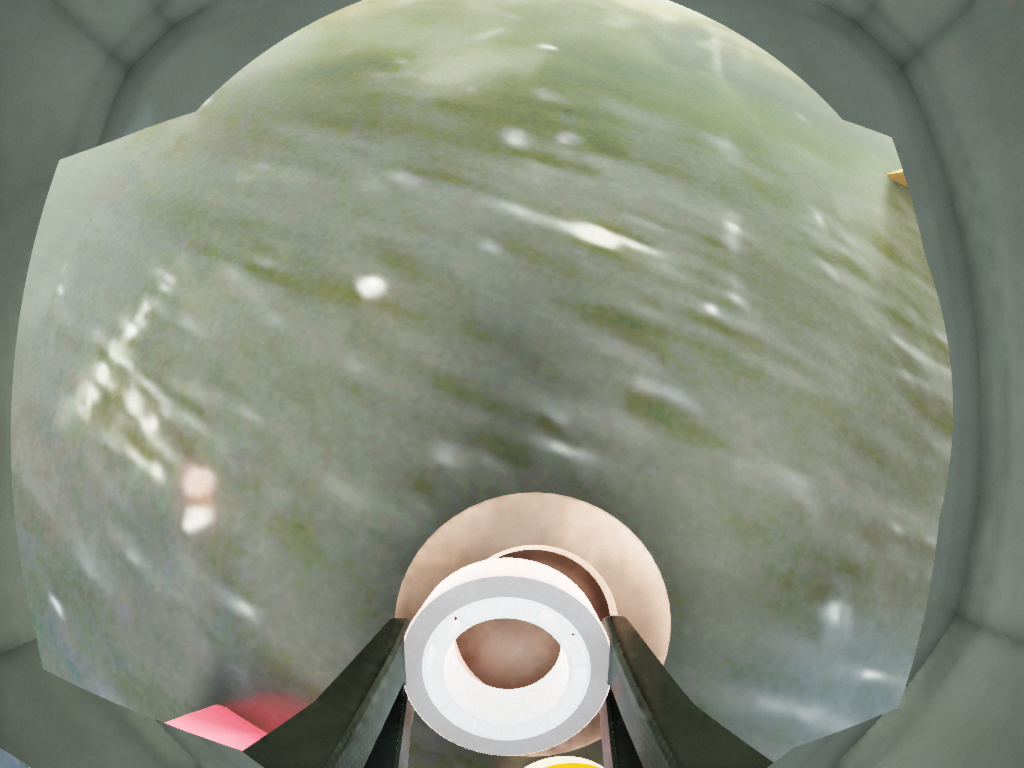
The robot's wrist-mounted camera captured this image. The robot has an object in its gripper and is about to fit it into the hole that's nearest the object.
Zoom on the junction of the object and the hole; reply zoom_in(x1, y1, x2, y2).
zoom_in(250, 348, 670, 768)
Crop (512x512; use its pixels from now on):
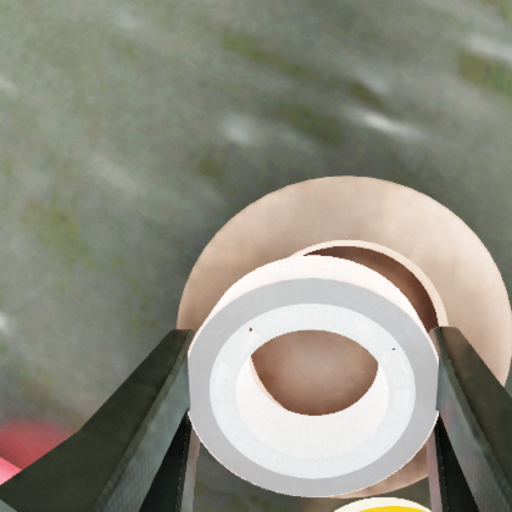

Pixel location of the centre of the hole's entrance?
(347,338)

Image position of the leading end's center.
(314,360)

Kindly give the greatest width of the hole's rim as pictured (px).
205

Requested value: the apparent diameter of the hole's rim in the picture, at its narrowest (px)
195

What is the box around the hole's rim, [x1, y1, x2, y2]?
[243, 239, 449, 436]

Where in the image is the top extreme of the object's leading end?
(313,254)

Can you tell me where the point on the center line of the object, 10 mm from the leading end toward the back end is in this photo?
(313,380)

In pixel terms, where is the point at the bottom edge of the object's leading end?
(314,453)

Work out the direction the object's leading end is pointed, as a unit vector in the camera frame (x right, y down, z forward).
[0.01, 0.18, 0.98]

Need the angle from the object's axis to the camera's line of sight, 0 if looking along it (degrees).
22

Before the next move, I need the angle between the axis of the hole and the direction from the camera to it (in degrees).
4

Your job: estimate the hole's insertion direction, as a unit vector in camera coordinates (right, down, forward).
[-0.01, 0.47, 0.88]

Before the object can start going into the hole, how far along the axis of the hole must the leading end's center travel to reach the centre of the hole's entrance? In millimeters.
Can't tell exactly from nearly end-on: probably 5 to 19 mm. A side view would settle it.

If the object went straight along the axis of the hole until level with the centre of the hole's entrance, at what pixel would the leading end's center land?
(314,356)

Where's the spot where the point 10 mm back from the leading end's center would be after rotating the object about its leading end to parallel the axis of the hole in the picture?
(313,365)

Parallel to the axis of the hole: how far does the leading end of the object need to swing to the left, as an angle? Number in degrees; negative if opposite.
1

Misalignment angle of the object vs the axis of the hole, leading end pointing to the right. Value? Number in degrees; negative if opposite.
1

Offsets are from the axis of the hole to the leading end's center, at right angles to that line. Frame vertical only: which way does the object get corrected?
Toward the top

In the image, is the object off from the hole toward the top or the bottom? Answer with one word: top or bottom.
bottom

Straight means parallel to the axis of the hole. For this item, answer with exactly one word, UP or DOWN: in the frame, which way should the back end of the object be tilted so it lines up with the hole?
UP

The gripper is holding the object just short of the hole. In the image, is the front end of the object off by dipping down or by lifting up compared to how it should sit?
up
